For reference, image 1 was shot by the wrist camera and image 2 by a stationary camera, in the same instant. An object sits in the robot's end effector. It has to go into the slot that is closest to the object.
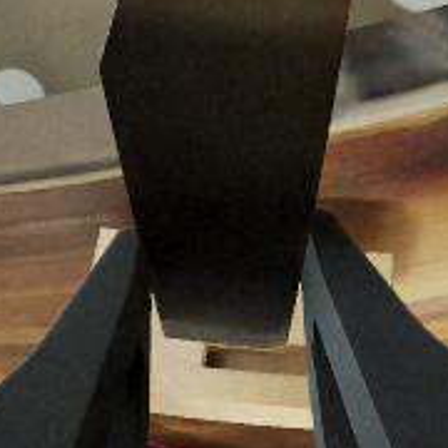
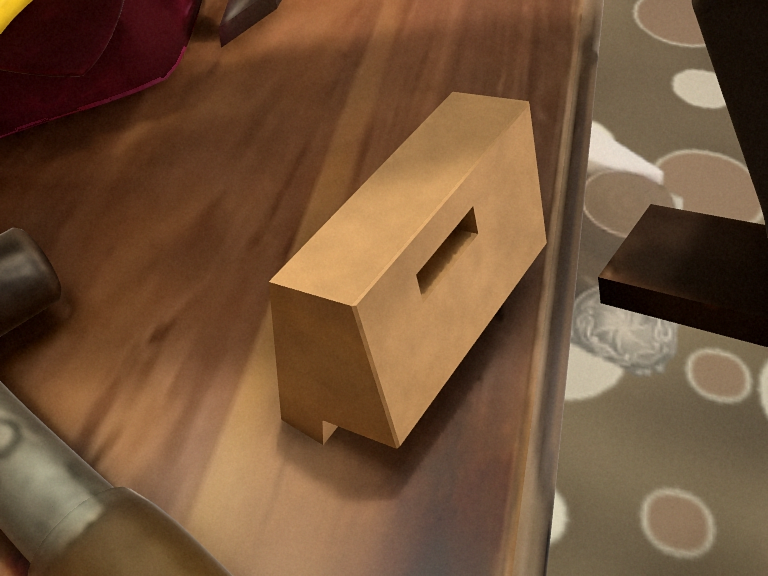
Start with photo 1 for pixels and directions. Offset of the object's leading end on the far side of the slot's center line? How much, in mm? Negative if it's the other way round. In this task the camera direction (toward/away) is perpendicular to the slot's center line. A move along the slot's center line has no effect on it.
-5.2
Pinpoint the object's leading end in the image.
(226, 329)
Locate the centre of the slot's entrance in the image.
(254, 356)
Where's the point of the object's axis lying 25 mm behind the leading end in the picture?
(226, 276)
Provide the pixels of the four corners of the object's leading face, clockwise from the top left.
(169, 307), (288, 318), (285, 350), (164, 338)
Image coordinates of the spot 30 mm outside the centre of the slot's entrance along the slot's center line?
(255, 309)
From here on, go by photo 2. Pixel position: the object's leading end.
(624, 252)
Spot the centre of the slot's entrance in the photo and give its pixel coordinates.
(448, 253)
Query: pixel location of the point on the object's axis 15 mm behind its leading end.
(711, 271)
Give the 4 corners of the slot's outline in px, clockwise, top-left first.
(473, 205), (478, 234), (423, 303), (416, 274)
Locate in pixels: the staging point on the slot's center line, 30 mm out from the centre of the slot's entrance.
(593, 287)
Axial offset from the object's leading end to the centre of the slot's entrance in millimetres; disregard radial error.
34.2 mm
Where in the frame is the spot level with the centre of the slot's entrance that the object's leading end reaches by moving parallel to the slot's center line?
(454, 216)
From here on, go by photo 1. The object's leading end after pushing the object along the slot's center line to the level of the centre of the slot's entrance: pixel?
(231, 380)
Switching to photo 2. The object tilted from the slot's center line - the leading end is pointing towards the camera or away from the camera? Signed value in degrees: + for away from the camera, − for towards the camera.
1
